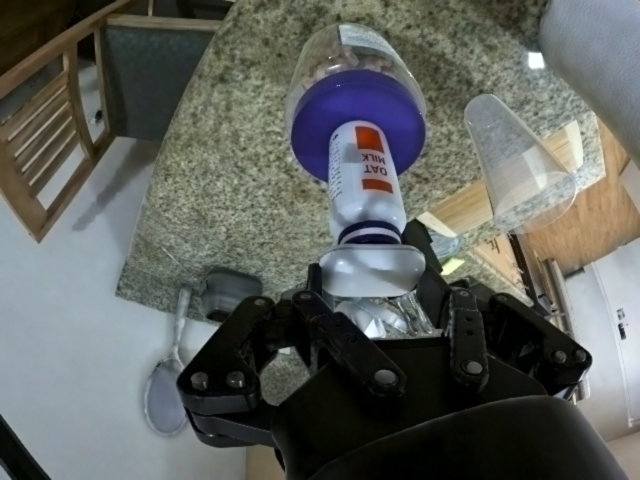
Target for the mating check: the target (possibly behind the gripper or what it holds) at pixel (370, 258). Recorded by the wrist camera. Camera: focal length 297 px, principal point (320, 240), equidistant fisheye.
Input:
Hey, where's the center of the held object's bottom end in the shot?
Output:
(370, 258)
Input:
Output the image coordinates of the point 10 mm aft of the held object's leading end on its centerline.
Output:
(371, 273)
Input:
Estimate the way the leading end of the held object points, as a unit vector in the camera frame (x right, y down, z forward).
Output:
[0.02, -0.83, 0.55]
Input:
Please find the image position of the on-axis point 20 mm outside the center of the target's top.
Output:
(373, 289)
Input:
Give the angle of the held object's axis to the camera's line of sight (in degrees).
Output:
60°
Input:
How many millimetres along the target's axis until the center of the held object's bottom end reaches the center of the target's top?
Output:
1.3 mm
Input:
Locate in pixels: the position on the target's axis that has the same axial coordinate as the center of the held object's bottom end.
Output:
(371, 260)
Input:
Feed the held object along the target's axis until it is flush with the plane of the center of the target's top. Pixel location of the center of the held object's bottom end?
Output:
(369, 256)
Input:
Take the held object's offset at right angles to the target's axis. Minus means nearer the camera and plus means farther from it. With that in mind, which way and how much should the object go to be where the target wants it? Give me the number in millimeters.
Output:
+2.4 mm
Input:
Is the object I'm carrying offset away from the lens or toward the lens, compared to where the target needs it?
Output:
It's offset toward the lens.
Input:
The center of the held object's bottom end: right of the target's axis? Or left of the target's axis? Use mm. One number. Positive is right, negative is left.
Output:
-0.5
